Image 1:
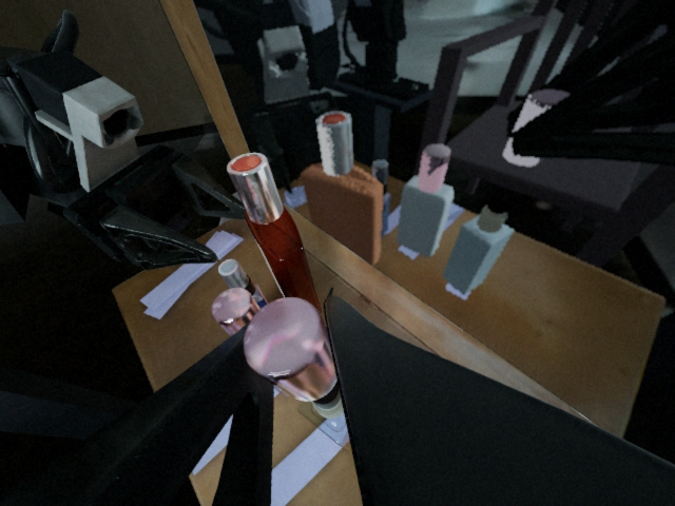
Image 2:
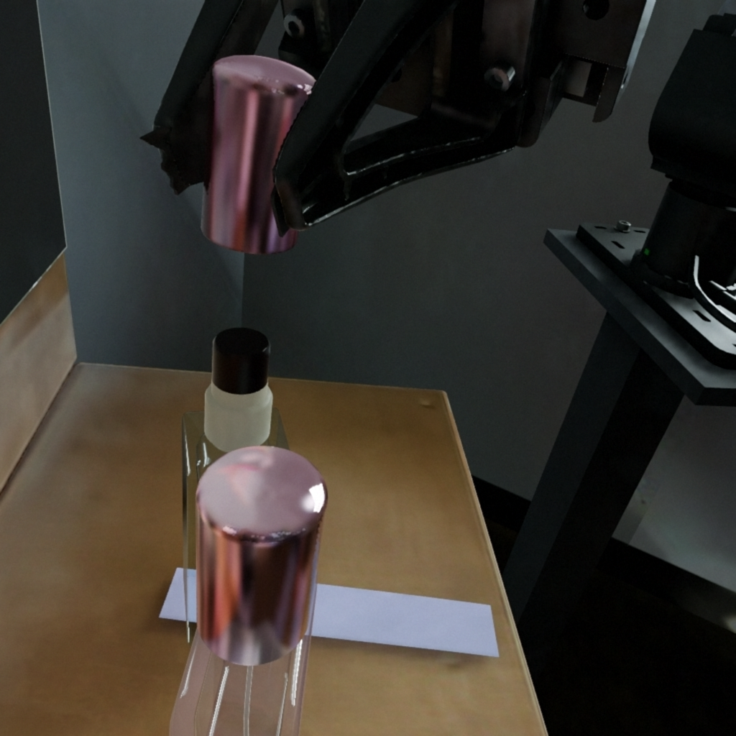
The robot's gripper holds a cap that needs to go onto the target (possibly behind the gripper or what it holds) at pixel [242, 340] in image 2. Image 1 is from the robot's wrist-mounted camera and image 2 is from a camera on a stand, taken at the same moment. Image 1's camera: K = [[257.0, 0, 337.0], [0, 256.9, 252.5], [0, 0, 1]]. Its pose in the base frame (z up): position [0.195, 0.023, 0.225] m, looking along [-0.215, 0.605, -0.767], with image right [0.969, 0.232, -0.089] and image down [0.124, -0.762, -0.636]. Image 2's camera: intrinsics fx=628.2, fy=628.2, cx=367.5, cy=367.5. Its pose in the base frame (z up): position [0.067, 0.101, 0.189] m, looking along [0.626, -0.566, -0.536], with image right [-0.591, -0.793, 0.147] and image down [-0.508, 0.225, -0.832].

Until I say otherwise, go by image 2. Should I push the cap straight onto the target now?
No. Tilt the cap's rear end 3 degrees left, pivoting on its bottom. Then guide it straight on.
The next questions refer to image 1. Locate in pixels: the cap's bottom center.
(310, 367)
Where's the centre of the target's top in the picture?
(323, 386)
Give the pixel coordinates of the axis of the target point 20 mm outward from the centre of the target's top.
(315, 371)
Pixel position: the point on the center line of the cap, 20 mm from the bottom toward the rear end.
(294, 347)
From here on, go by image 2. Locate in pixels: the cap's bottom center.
(249, 234)
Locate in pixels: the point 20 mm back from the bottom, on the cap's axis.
(260, 131)
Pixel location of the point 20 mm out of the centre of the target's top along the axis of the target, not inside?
(245, 257)
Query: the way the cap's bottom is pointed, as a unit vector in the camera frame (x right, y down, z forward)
[-0.20, 0.82, 0.53]
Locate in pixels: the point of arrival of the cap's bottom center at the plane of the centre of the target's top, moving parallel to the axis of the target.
(244, 342)
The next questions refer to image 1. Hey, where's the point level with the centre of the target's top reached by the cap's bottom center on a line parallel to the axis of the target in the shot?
(321, 386)
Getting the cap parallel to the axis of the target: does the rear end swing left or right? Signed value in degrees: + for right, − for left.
2
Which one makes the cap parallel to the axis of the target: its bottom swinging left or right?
Left
